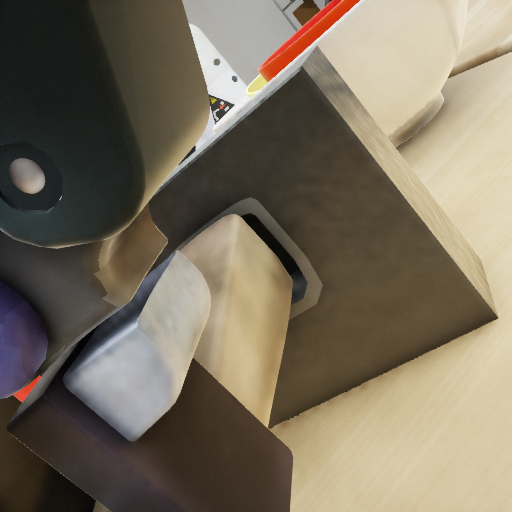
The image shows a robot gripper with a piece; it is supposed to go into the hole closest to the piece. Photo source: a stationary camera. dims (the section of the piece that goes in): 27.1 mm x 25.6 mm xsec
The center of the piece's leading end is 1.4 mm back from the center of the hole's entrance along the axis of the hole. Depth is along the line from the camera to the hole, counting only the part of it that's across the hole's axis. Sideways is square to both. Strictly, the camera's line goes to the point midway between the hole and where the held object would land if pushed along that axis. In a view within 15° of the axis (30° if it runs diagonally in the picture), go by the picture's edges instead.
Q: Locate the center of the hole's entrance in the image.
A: (246, 274)

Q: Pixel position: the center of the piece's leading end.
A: (236, 267)

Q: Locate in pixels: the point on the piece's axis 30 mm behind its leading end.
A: (211, 331)

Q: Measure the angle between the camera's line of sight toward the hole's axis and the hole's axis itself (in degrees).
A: 33°

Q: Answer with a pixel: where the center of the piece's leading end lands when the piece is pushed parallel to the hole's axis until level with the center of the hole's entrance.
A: (237, 264)

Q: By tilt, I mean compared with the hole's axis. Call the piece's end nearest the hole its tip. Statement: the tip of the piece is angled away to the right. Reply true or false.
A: false

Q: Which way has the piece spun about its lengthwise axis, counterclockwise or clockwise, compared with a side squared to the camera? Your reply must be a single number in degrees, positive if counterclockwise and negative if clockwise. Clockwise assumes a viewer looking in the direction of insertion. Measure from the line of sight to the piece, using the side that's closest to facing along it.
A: -29

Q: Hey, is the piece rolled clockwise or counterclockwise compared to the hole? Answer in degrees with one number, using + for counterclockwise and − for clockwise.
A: 0

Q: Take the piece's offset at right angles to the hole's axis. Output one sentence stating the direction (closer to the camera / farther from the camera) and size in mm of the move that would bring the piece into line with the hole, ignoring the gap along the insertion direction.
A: Move it 2 mm farther from the camera.

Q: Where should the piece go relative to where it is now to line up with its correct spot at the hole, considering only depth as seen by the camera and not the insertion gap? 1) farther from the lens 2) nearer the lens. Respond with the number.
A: 1

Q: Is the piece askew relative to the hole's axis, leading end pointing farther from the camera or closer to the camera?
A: Farther
